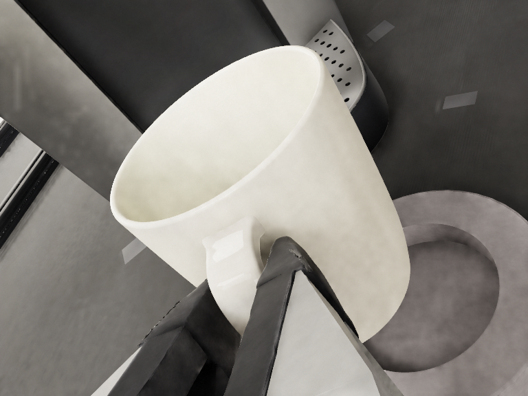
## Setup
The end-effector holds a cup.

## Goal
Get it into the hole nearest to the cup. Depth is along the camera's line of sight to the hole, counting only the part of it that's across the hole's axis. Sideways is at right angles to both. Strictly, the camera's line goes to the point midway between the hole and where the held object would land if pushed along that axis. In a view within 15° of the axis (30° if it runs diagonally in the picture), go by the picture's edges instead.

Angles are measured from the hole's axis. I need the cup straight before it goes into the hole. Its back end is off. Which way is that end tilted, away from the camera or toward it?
Away from the camera.
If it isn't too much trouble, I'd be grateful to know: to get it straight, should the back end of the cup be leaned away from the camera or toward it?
Toward
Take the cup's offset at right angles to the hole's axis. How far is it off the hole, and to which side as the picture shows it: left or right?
22.3 mm to the left
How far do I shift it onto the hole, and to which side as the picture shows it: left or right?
22.3 mm to the right
